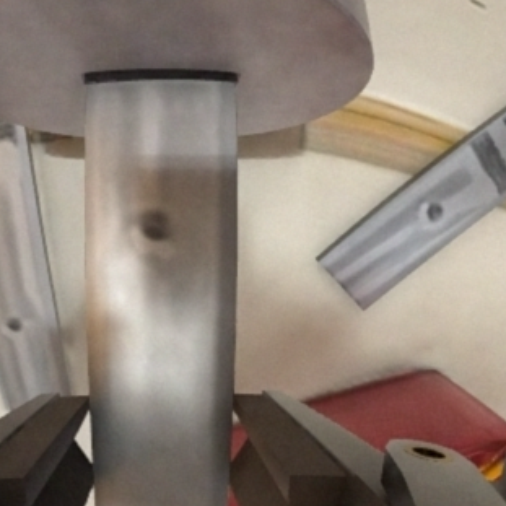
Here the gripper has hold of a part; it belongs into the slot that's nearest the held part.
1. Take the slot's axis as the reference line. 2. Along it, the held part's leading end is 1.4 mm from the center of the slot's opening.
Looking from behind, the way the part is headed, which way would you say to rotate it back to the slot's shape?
Clockwise.
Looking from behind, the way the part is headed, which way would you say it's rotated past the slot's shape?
Counterclockwise.
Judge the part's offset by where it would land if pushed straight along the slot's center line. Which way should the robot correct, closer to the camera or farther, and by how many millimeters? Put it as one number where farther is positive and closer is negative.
-2.7 mm
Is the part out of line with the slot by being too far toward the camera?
No
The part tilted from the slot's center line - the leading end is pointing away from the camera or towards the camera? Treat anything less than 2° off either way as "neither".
neither
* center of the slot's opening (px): (161, 75)
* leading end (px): (160, 84)
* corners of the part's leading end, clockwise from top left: (85, 84), (236, 82), (234, 91), (89, 93)
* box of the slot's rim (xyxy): [80, 72, 242, 84]
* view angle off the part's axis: 61°
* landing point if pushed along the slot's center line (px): (160, 80)
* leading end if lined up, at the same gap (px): (161, 79)
